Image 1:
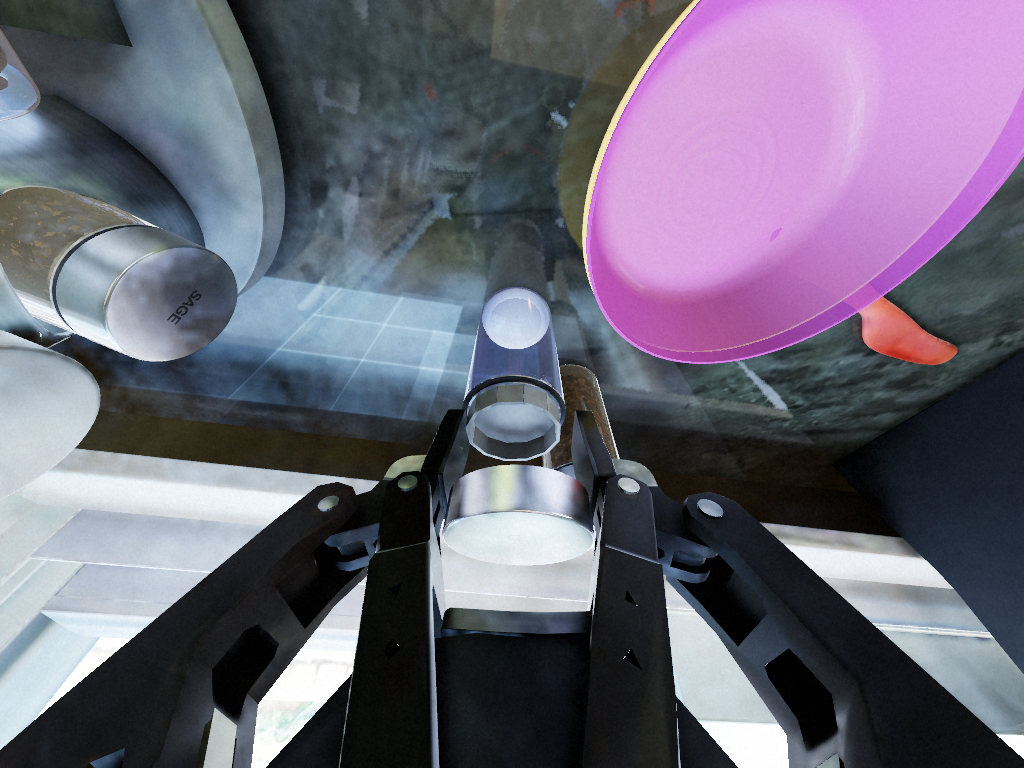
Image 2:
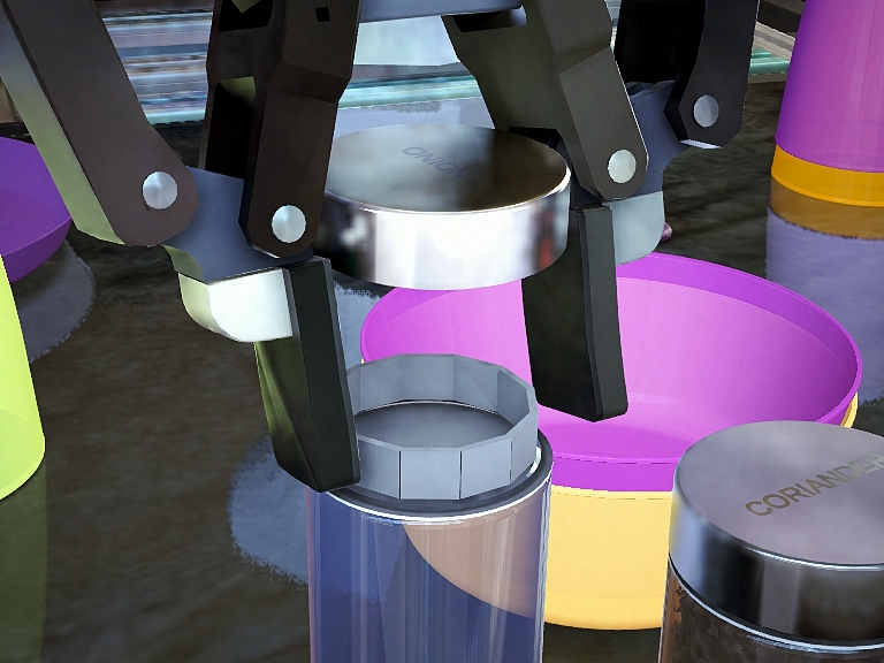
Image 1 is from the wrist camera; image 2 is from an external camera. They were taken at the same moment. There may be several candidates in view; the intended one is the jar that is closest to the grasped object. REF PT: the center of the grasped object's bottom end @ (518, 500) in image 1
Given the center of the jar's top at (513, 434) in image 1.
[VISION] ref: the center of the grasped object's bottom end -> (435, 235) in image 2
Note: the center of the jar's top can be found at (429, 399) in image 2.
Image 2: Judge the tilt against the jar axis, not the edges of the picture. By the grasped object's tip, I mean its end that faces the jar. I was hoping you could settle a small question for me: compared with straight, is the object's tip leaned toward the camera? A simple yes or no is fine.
No

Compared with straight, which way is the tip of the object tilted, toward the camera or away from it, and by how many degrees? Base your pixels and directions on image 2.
Away from the camera, 2°

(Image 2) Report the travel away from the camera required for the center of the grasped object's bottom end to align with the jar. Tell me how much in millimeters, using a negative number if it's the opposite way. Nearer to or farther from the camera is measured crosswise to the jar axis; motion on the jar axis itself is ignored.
-3.6

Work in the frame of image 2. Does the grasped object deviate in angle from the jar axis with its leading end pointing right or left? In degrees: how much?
0 degrees

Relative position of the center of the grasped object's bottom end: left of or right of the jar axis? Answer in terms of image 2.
Right
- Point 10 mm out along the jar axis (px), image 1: (512, 456)
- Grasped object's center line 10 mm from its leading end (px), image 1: (518, 534)
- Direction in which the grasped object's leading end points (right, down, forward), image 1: [0.03, -0.69, 0.72]
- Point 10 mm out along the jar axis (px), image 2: (430, 346)
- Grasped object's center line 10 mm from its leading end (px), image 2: (436, 178)
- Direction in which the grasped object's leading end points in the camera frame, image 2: [-0.02, 0.90, 0.44]
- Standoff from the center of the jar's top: 28.5 mm
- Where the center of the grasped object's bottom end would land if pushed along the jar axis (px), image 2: (433, 390)
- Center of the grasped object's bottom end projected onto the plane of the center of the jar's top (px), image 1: (518, 429)
